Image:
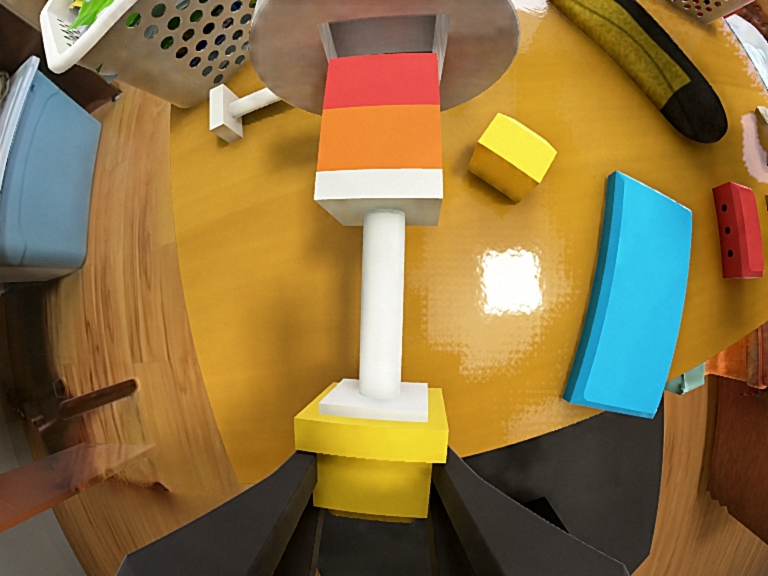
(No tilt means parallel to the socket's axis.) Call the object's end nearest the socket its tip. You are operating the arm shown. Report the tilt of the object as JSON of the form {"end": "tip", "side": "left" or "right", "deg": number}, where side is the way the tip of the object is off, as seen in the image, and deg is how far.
{"end": "tip", "side": "right", "deg": 6}

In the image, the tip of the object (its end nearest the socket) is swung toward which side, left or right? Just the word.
right

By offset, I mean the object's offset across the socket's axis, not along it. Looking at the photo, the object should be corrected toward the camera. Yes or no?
Yes

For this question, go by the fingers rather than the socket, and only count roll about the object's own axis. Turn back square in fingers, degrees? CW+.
+8°

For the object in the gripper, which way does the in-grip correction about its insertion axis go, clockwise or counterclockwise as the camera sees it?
clockwise

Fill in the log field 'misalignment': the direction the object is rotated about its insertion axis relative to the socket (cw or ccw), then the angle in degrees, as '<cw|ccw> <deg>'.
ccw 4

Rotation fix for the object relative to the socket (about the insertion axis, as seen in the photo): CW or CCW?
CW
